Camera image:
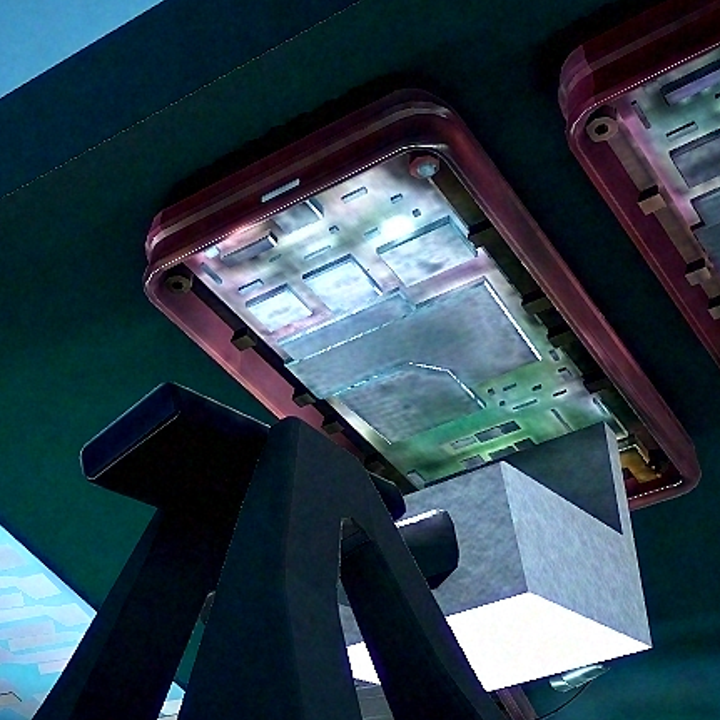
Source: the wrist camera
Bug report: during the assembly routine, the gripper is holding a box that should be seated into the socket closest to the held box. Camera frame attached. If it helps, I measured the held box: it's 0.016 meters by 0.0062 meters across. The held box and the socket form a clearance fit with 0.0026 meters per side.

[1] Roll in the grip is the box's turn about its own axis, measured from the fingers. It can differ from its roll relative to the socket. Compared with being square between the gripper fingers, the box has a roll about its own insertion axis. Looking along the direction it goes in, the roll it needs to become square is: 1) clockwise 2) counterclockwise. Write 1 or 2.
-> 1
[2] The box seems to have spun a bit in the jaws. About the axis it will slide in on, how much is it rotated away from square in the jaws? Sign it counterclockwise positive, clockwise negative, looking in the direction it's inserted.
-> 6°
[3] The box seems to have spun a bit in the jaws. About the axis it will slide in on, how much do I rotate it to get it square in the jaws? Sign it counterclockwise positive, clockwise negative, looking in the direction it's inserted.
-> -6°
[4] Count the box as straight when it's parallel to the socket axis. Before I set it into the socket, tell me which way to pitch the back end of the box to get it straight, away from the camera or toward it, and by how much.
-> Toward the camera by 6°
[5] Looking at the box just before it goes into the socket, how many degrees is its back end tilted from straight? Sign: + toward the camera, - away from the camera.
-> -6°
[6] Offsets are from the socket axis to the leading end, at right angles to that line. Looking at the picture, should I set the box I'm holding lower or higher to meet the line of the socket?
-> lower
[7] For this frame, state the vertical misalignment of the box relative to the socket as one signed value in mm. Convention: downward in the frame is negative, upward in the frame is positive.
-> +2.9 mm
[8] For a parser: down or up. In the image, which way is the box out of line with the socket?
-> up
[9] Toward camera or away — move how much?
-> 0.8 mm away from the camera.
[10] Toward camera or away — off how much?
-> 0.8 mm toward the camera.
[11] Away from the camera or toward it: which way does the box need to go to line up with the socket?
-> away
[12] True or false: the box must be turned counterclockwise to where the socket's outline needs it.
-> False
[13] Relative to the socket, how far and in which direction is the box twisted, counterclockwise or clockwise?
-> It's twisted 12° counterclockwise.
